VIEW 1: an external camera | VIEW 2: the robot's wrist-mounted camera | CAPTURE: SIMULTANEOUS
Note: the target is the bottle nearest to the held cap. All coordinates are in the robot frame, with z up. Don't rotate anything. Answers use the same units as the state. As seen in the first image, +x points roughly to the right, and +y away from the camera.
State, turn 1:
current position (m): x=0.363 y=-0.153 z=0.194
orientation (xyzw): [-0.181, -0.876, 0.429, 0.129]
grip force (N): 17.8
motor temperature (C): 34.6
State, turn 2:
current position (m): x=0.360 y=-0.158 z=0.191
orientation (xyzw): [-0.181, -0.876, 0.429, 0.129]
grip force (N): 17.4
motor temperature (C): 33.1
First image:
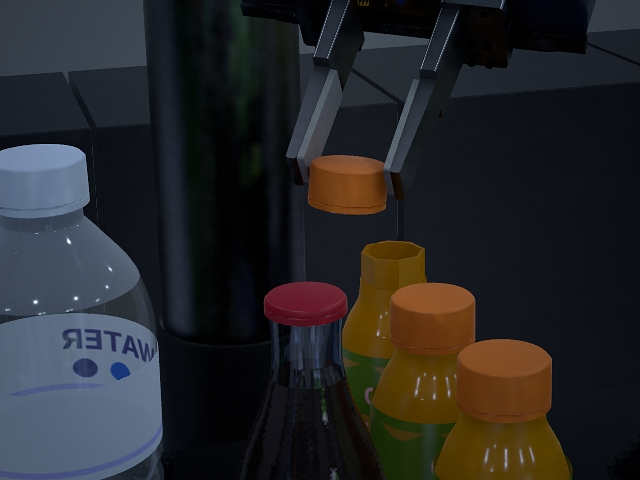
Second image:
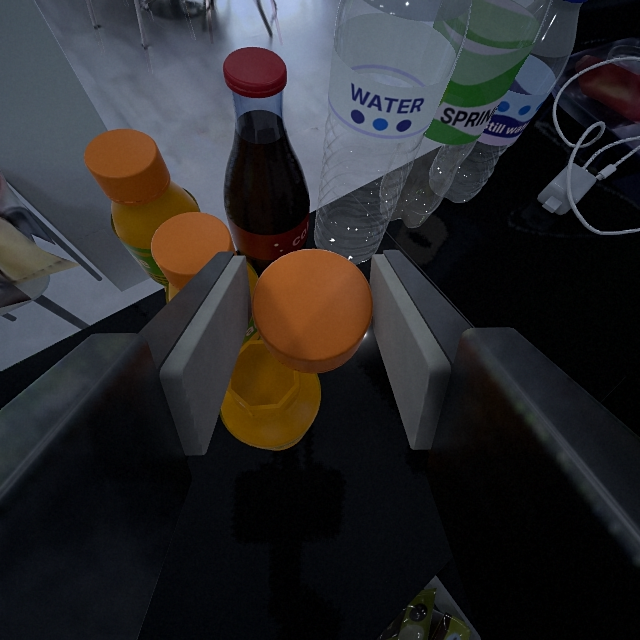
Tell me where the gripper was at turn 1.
x=0.363 y=-0.153 z=0.194
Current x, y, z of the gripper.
x=0.360 y=-0.158 z=0.191
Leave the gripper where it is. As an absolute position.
x=0.360 y=-0.158 z=0.191
